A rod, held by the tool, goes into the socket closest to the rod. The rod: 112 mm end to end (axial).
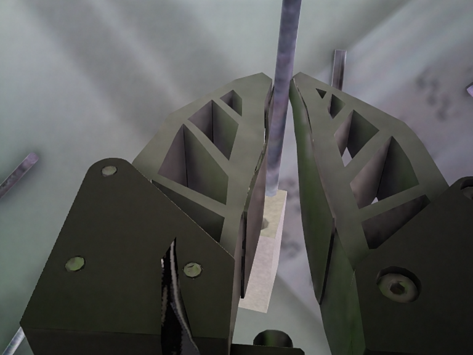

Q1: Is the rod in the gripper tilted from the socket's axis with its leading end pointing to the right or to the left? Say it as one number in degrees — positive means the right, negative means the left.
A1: -1

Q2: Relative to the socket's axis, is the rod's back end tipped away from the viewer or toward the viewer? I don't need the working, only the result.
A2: Toward

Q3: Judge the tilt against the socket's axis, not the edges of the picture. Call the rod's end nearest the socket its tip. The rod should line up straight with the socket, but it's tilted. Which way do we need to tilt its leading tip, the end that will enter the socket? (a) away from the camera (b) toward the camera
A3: b

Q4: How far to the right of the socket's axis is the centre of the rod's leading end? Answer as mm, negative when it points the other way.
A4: +2.6

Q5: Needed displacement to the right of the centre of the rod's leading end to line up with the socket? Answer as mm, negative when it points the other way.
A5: -2.6

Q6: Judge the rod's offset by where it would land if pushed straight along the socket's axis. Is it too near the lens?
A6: Yes

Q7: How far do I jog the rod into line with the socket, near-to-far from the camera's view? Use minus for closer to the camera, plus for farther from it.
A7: +2.7 mm

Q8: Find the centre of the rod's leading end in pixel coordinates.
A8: (270, 191)

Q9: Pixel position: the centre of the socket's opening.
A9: (259, 223)

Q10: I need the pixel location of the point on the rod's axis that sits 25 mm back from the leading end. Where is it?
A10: (276, 133)

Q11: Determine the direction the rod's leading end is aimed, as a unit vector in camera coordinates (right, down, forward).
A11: [-0.03, 0.71, 0.70]

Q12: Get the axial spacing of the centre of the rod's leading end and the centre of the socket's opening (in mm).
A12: 18.0

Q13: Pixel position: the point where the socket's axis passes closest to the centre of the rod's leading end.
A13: (262, 185)

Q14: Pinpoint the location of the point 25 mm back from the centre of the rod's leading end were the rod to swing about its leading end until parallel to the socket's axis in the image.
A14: (276, 129)

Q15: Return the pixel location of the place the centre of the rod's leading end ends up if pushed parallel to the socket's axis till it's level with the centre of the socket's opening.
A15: (266, 229)
